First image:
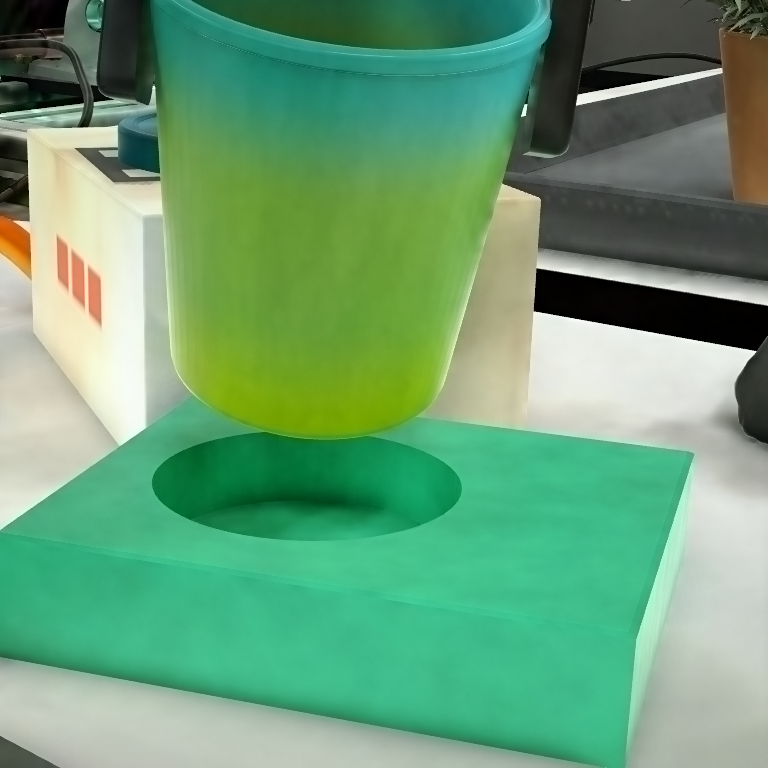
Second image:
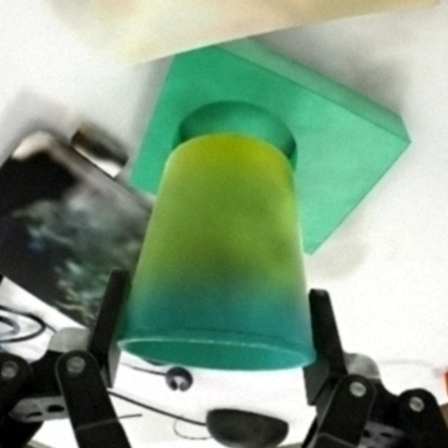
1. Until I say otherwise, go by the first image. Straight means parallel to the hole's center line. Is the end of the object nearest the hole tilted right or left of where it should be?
left
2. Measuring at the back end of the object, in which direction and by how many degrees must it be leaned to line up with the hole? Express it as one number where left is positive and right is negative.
+4°
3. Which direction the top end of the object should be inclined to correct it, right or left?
It should be inclined to the left.
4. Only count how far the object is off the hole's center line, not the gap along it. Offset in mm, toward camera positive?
-7.4 mm
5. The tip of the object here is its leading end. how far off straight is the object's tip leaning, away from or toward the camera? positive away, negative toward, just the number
+16°
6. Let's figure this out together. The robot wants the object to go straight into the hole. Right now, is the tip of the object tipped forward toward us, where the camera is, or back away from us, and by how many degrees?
Back away from us, 16 degrees.
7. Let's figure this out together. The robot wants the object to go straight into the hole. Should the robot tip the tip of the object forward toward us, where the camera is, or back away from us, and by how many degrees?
Forward toward us, 16 degrees.
